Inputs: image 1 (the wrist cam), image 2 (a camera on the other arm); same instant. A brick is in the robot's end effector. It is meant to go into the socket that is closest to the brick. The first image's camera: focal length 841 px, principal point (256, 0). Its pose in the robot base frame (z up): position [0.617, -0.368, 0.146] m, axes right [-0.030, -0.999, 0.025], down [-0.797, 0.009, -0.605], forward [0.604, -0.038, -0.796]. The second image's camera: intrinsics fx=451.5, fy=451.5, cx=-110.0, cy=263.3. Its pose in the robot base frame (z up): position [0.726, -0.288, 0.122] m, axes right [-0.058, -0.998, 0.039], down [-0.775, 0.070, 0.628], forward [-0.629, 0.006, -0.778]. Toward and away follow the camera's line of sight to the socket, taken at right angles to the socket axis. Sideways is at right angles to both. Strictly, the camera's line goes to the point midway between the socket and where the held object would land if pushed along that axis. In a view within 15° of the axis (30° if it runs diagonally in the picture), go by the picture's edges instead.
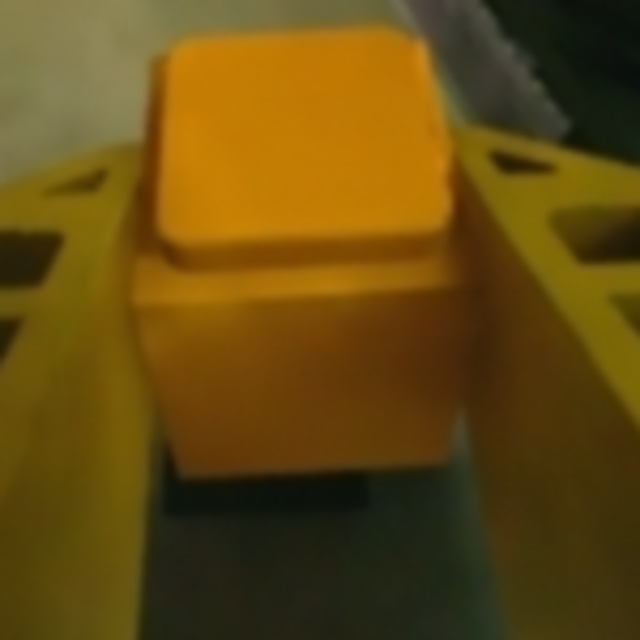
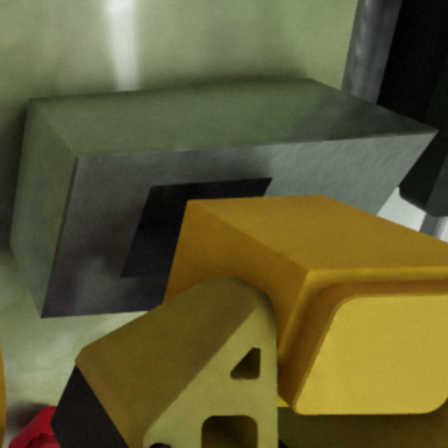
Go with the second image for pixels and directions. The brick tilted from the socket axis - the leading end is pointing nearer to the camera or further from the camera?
further

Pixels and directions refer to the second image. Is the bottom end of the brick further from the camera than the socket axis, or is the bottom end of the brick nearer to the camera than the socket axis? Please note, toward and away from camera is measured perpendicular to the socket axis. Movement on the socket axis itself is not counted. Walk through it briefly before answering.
The second image: leading end at (236, 254), socket at (190, 231)
The first image: leading end at (303, 342), socket at (268, 380)
Let g be the gap along the axis, d the offset away from the second image's camera, and s the offset downward in the second image
s ≈ -3.8 mm
In the second image it looks 11.3 mm out along the axis: 0.75 g + 0.66 d + 0.01 s = 11.3
In the first image it looks 3.8 mm across the axis (right is positive): 0.86 d - 0.51 s = 3.8
Solving: g = 13.2 mm, d = 2.2 mm
Answer: further

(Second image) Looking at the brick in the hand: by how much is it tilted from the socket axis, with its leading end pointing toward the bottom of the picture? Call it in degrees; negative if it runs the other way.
7

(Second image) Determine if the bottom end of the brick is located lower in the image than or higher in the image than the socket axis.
higher
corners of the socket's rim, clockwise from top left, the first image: (159, 270), (368, 266), (395, 508), (149, 516)
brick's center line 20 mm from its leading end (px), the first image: (300, 255)
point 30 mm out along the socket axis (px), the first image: (278, 316)
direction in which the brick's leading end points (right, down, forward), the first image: [0.05, 0.76, 0.64]
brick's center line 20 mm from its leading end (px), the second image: (293, 293)
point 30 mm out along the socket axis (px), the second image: (261, 304)
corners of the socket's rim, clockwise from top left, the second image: (151, 186), (273, 177), (223, 270), (119, 277)
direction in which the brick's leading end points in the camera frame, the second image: [0.05, -0.44, 0.90]
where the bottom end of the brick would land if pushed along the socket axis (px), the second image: (206, 226)
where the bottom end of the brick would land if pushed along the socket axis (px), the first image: (296, 368)
